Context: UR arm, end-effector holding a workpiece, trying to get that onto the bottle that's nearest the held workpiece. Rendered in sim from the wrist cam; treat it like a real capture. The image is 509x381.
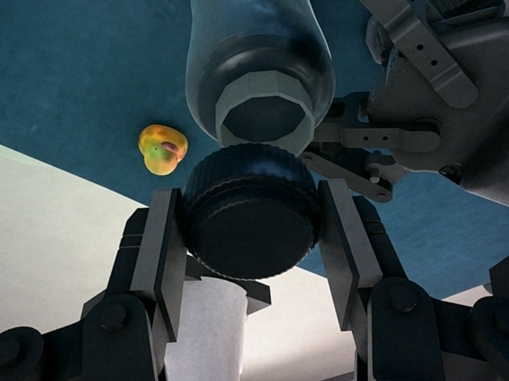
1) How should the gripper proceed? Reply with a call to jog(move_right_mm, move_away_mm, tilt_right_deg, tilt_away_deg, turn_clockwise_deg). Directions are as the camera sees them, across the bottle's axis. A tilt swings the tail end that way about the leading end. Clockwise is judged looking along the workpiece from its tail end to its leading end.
jog(7.1, -1.3, 0, 12, 0)
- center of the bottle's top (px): (265, 133)
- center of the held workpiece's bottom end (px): (249, 197)
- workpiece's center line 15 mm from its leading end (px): (251, 231)
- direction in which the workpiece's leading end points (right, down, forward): [-0.05, -0.63, 0.77]
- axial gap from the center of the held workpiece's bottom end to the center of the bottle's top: 27.4 mm
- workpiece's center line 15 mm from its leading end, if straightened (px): (252, 238)
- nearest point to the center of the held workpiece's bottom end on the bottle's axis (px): (272, 193)
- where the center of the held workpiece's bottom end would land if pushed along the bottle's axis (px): (245, 137)
